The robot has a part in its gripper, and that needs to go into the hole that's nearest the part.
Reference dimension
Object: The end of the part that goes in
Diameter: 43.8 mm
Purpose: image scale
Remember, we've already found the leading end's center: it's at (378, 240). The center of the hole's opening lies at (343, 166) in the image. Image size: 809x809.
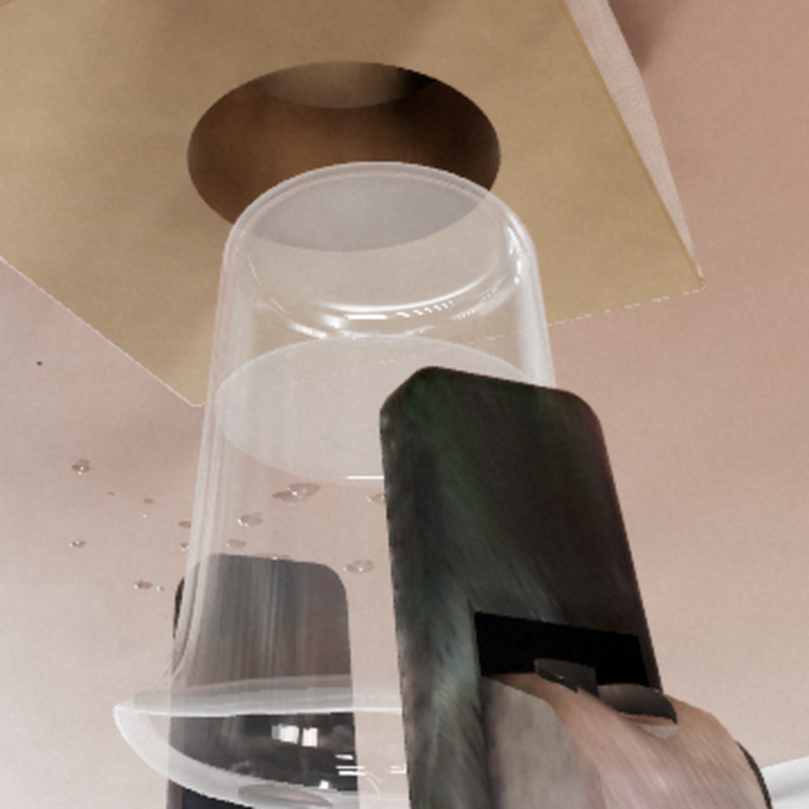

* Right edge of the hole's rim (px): (500, 162)
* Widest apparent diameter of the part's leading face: 284 px
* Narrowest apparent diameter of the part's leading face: 161 px
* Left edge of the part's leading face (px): (238, 239)
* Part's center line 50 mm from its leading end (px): (382, 648)
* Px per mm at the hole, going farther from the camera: 3.9
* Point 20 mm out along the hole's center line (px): (345, 284)
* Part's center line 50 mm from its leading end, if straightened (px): (398, 651)
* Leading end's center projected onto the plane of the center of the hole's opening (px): (375, 162)
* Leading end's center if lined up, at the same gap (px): (344, 243)
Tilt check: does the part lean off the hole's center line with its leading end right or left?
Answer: Right
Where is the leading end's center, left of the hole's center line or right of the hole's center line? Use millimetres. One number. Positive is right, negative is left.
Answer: +5
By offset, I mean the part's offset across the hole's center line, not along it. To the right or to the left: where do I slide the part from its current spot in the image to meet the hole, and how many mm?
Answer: To the left, 5 mm
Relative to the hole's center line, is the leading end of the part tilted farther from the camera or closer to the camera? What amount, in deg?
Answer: Farther, 1°
